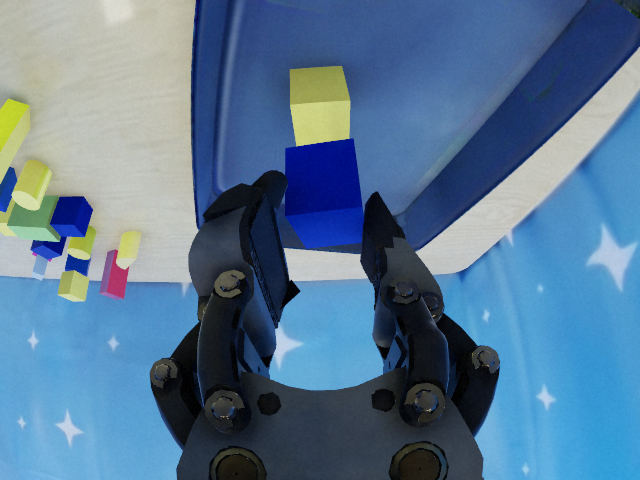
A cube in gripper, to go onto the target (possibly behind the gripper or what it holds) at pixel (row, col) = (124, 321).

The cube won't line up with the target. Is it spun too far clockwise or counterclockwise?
It's spun 8° too far counterclockwise.
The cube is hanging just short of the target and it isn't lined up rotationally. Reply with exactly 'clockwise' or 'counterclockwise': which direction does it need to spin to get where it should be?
clockwise
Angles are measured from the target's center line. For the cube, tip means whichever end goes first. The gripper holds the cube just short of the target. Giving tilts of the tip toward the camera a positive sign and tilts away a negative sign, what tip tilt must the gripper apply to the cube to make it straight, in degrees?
-6°
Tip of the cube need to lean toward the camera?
No
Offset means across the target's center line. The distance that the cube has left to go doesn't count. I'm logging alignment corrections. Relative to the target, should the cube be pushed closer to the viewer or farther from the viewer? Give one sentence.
It should be pushed closer to the viewer.
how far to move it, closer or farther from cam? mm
closer, 2 mm
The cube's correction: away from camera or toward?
Toward the camera.
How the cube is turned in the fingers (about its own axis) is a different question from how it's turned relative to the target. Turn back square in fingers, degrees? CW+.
+7°
